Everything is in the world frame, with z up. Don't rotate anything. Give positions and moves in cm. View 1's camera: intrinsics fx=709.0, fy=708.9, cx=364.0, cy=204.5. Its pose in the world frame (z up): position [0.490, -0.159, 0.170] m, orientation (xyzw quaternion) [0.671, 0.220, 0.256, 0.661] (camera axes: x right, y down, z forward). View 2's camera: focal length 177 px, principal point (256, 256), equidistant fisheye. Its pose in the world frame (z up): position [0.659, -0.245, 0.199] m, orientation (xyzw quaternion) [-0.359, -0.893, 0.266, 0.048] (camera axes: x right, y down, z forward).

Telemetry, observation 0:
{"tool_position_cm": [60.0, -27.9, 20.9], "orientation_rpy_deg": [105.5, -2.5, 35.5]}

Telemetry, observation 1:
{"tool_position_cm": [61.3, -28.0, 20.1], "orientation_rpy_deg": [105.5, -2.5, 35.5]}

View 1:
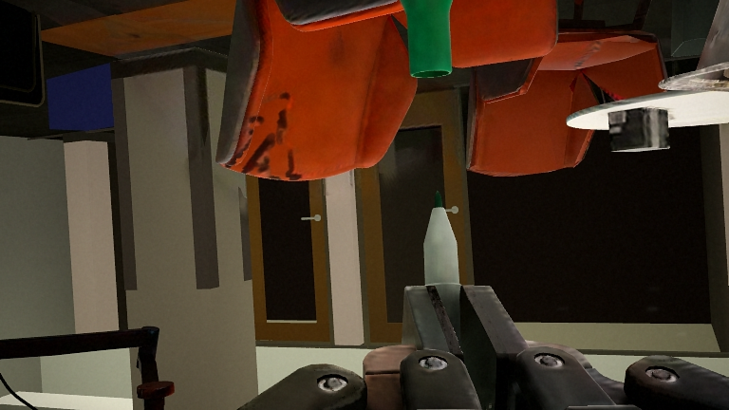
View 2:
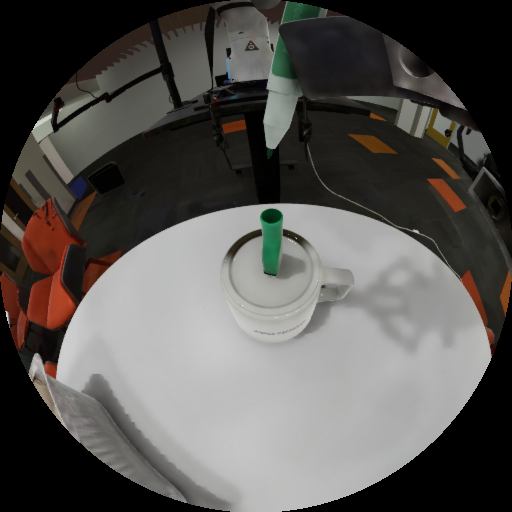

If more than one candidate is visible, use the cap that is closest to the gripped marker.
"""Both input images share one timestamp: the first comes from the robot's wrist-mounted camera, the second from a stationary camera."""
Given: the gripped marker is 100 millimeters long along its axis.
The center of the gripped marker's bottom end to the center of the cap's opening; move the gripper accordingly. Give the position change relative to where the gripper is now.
[0.0, 0.0, -3.0]
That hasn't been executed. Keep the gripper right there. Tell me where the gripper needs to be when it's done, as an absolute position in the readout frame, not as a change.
[61.3, -28.0, 20.1]
